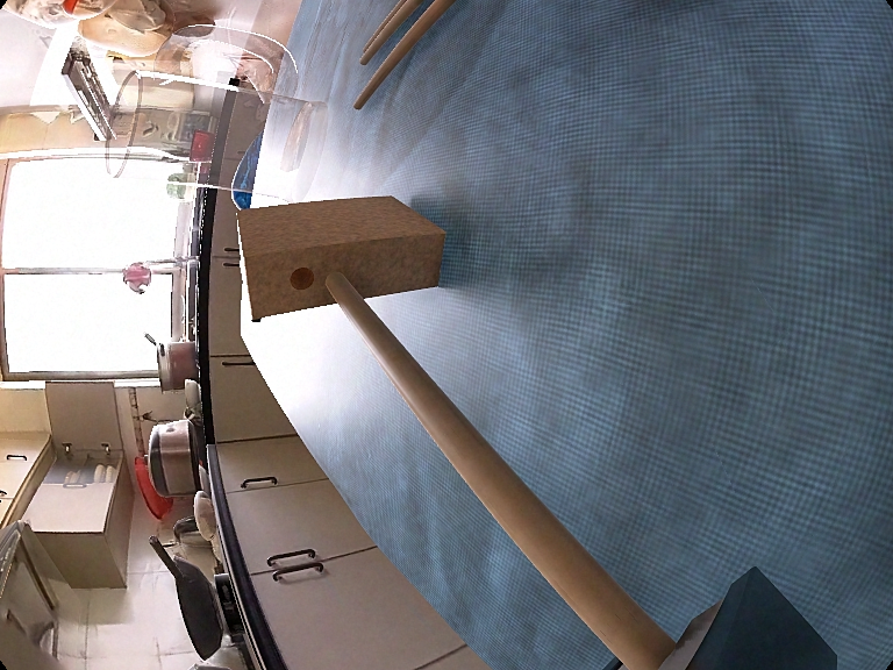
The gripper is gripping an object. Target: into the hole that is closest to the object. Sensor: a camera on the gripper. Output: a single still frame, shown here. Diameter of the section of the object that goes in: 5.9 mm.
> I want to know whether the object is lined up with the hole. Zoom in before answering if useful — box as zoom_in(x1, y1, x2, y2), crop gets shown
zoom_in(280, 220, 400, 340)
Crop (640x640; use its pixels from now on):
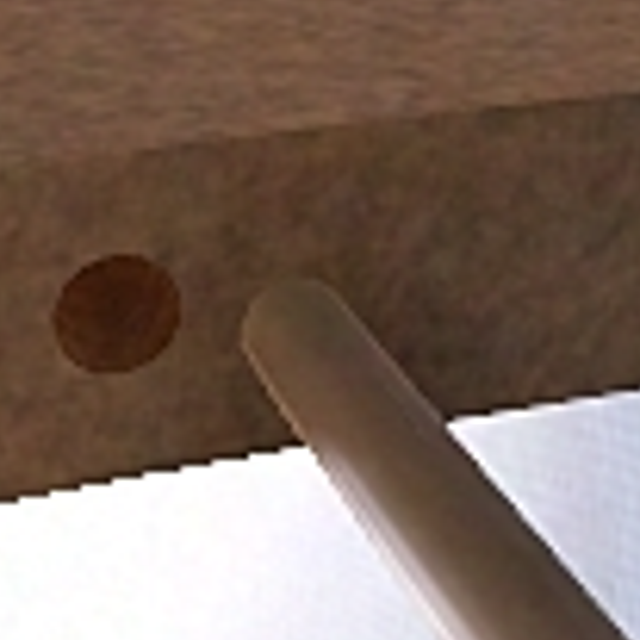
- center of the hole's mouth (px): (117, 315)
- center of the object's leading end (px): (288, 321)
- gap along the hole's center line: 6.6 mm
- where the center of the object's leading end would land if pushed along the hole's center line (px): (251, 263)
